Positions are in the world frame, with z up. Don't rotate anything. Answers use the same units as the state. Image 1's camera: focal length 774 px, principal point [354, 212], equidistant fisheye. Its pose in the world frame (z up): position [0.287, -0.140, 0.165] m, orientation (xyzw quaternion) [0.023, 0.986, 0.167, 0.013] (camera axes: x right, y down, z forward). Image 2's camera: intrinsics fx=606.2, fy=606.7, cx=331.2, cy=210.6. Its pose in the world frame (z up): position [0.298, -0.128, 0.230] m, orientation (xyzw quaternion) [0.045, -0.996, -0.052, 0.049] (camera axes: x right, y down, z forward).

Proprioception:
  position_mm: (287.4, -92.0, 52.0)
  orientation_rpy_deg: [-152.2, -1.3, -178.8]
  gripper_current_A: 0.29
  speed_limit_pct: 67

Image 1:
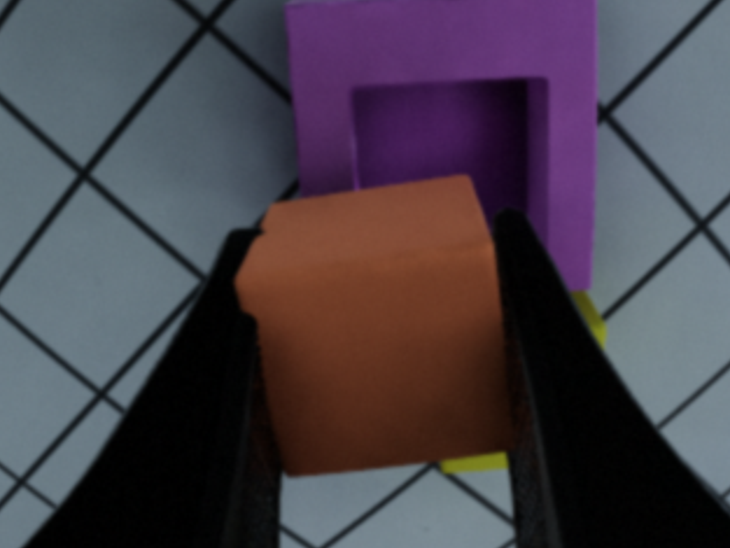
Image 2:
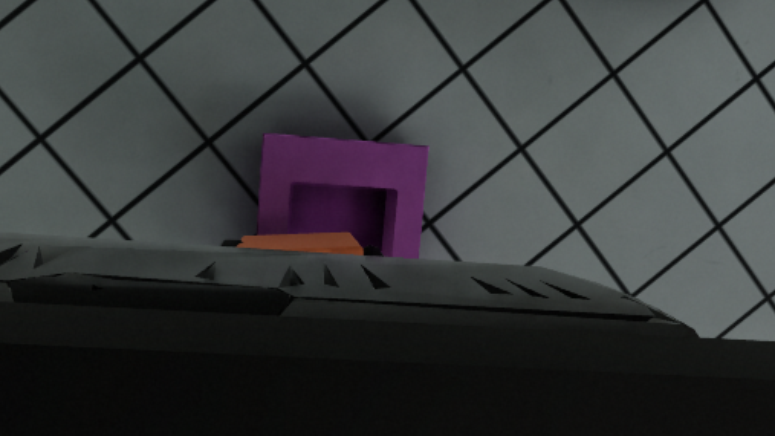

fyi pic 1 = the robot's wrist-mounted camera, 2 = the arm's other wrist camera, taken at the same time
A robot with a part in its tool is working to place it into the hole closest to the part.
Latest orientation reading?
[-152.2, -1.3, -178.8]

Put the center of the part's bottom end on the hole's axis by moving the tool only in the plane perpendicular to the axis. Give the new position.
(274.1, -107.0, 52.0)
